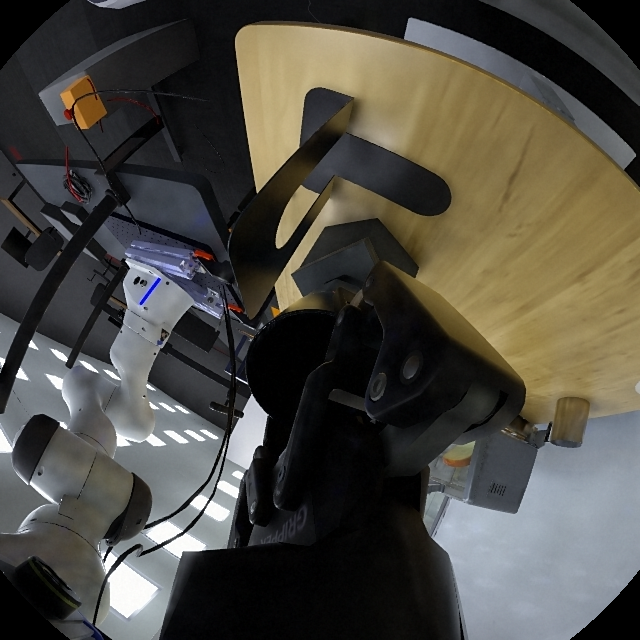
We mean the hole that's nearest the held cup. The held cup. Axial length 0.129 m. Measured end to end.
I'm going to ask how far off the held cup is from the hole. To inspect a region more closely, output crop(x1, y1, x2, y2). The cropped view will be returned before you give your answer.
crop(250, 290, 430, 470)
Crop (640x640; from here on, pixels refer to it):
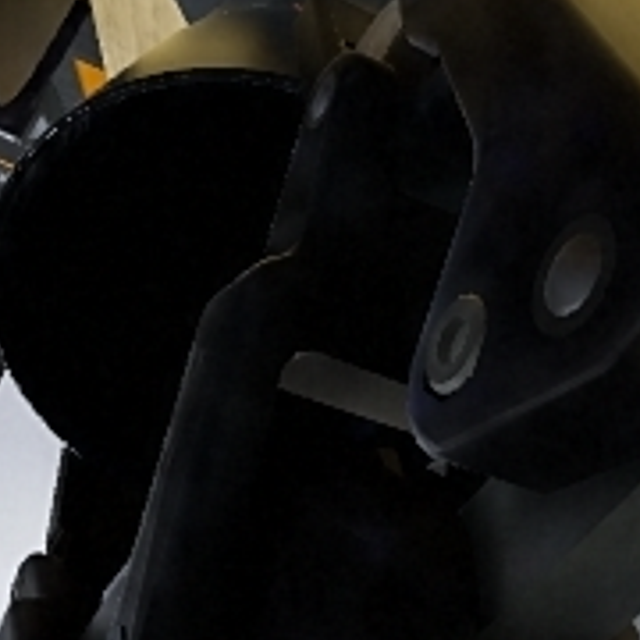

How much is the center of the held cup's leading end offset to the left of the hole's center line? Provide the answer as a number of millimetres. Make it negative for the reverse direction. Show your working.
Leading end at (314, 65), hole at (345, 46)
Gap along the axis ≈ 16.2 mm
Pushed straight in, it lands at (329, 40)
Its miss has a component of 15.7 px to the left
Scale that way ≈ 3.54 px/mm
Offset = 15.7 / 3.54 = 4.4 mm
Answer: 4.4

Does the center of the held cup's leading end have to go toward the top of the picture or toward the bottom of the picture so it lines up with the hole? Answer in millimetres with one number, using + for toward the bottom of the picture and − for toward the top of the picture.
1.2

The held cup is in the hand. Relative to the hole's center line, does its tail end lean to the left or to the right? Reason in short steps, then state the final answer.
Leading end at (314, 65)
50 mm back along its center line: (293, 132)
If it were straight, that would be at (253, 159)
The difference has a component of 37.8 px to the right
At about 4.45 px/mm, that's 37.8 / 4.45 = 8.5 mm
Its tail end leans asin(8.5 / 50) = 10° that way, so its leading end points to the left
Answer: right

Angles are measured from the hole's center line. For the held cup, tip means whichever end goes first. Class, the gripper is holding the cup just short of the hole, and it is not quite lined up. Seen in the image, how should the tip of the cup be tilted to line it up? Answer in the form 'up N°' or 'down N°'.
up 9°

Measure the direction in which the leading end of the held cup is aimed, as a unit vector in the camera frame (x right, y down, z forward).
[0.15, -0.33, 0.93]

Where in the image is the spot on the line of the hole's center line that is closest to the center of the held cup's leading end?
(330, 71)
